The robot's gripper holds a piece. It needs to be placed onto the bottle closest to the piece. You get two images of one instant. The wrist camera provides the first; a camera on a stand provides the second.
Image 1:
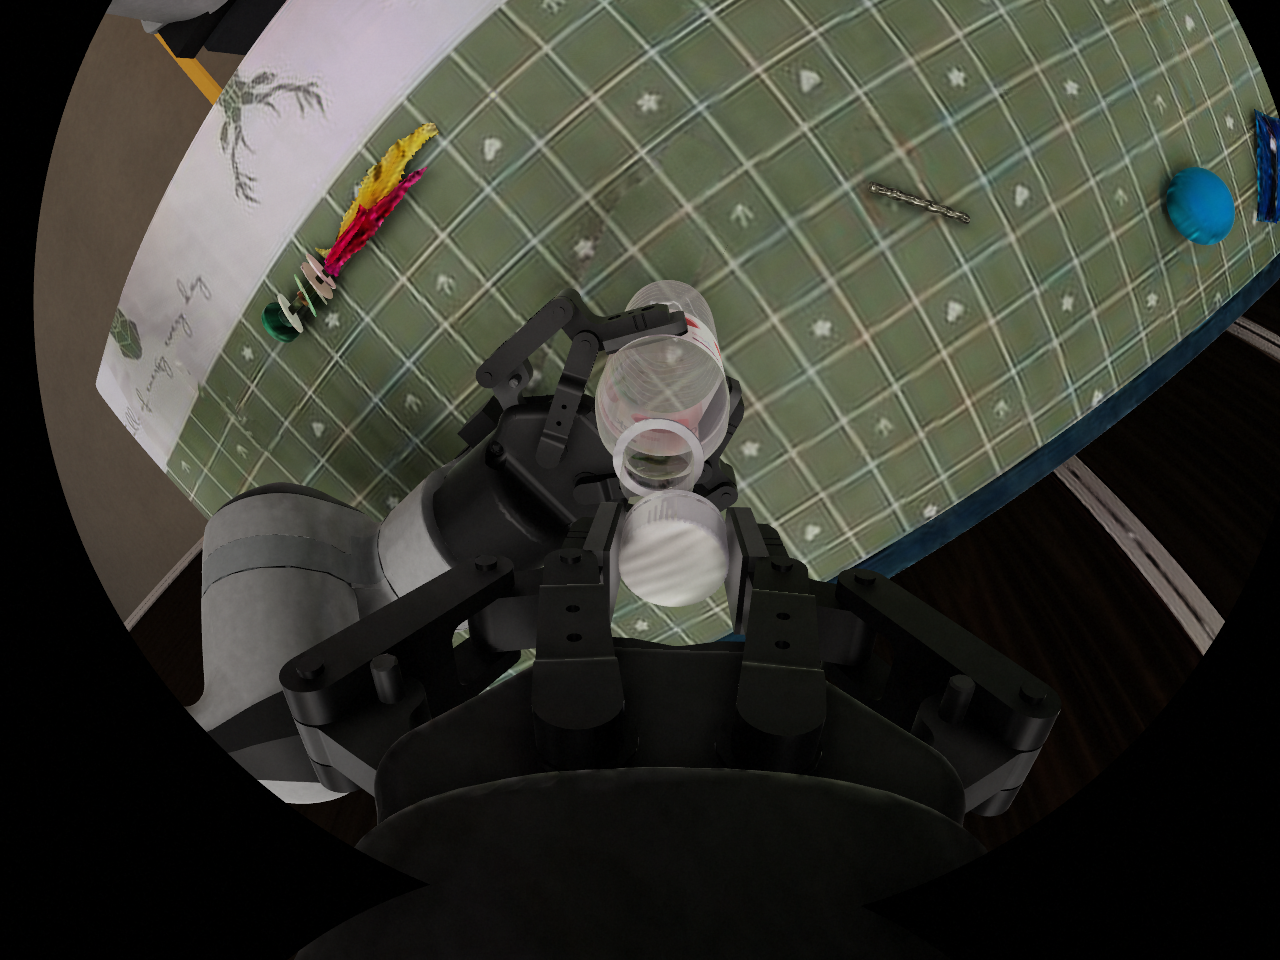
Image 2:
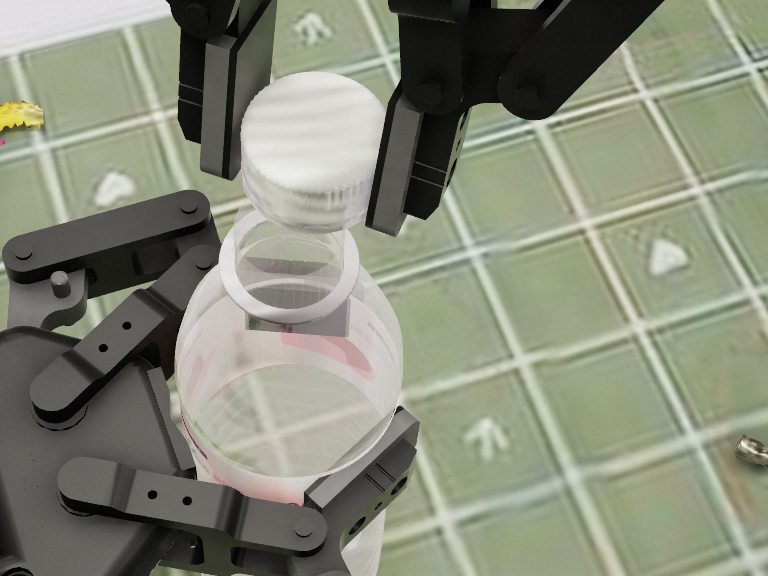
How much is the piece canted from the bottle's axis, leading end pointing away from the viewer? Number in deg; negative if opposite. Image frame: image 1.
1.0

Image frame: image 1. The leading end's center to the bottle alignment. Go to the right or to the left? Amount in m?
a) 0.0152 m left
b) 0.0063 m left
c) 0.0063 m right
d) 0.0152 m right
b

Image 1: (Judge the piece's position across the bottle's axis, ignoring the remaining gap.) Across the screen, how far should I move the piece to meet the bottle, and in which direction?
6.3 mm to the left

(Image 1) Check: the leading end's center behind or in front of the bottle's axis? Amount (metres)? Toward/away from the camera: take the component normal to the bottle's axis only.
Behind, 0.0015 m
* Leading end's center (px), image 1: (674, 534)
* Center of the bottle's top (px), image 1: (658, 461)
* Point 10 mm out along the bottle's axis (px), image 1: (657, 474)
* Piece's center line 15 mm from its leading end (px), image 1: (673, 565)
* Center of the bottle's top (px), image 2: (289, 261)
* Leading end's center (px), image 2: (315, 173)
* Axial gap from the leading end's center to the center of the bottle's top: 0.0425 m
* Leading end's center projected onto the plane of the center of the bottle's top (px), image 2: (311, 274)
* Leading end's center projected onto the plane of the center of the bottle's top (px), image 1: (675, 465)

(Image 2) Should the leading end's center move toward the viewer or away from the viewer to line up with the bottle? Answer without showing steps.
Away

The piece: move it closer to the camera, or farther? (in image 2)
Farther
